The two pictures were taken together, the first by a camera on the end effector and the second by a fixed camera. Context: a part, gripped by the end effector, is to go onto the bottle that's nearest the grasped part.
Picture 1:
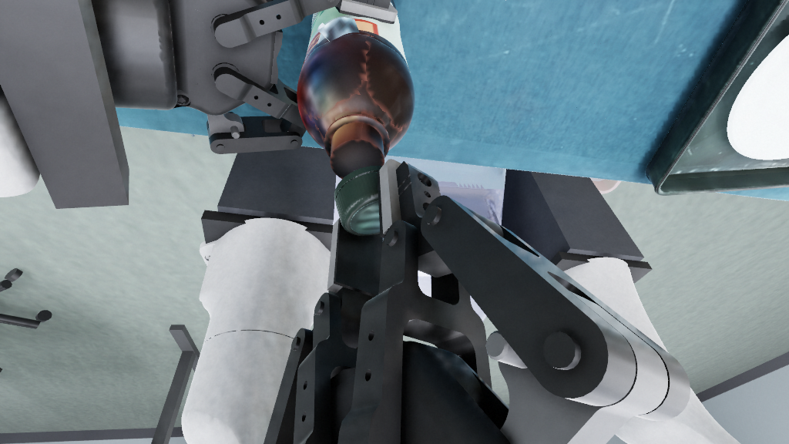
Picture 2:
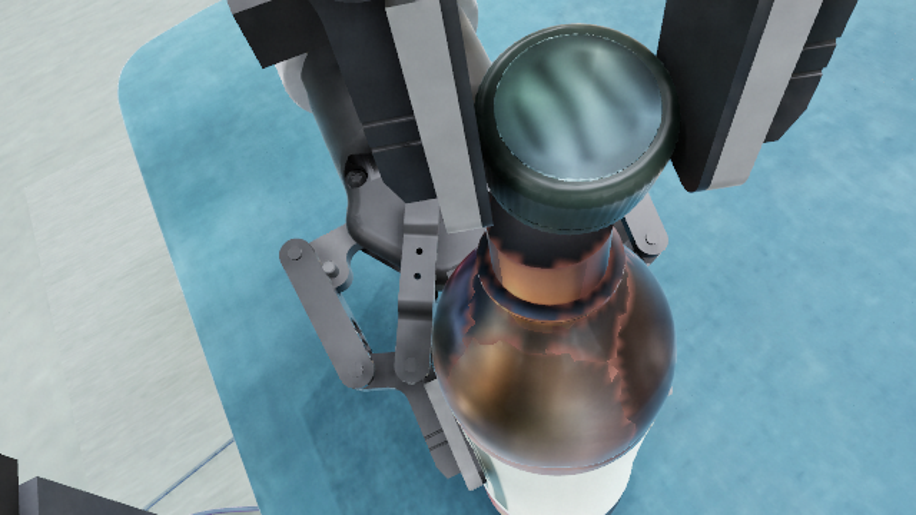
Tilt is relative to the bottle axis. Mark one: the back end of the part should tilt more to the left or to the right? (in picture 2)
left
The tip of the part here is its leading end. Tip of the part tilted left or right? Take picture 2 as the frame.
Left
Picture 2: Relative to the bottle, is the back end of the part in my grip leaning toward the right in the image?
Yes
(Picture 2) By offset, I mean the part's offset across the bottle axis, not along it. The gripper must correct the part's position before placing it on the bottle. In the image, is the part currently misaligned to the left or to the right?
To the right
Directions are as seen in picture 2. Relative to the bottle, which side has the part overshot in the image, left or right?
Right
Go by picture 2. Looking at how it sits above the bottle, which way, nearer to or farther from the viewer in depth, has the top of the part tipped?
Toward the viewer
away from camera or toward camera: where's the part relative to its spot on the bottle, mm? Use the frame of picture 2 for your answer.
toward camera, 2.3 mm
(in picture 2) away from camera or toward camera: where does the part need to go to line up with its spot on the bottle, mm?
away from camera, 2.3 mm
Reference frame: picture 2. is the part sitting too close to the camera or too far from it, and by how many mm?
too close to the camera, 2.3 mm
